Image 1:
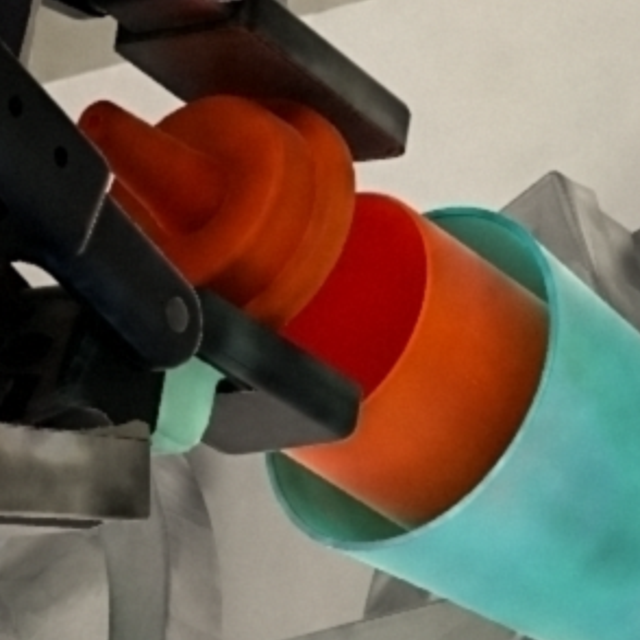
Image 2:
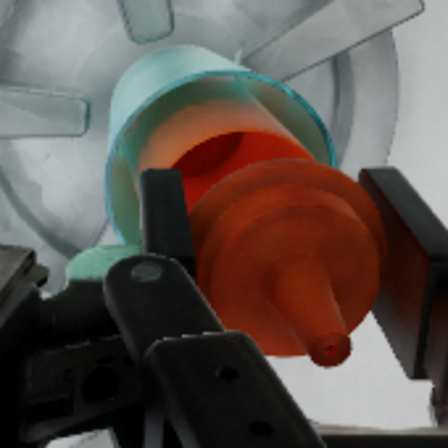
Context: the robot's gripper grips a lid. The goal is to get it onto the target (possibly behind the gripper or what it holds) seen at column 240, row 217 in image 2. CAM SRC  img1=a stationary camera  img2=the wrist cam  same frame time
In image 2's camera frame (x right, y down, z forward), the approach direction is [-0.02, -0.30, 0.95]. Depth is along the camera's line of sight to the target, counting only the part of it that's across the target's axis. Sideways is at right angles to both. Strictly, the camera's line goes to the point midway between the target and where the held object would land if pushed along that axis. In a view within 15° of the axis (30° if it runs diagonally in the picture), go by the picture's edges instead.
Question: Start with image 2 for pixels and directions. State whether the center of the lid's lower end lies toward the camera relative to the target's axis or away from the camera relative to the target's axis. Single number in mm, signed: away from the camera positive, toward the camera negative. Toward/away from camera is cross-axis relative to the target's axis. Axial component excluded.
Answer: 2.0
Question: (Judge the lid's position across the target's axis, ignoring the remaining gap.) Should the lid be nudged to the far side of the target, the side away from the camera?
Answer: No
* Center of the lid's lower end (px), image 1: [239, 232]
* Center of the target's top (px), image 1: [322, 313]
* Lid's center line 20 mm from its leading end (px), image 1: [144, 159]
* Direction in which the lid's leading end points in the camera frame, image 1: [0.53, 0.44, 0.72]
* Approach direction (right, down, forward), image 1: [0.60, 0.41, 0.68]
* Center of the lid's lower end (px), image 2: [278, 254]
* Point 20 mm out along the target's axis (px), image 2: [263, 257]
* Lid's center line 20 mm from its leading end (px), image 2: [311, 314]
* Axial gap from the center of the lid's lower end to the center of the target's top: 17.7 mm
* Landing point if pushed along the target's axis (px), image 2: [257, 219]
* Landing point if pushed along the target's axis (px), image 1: [329, 290]
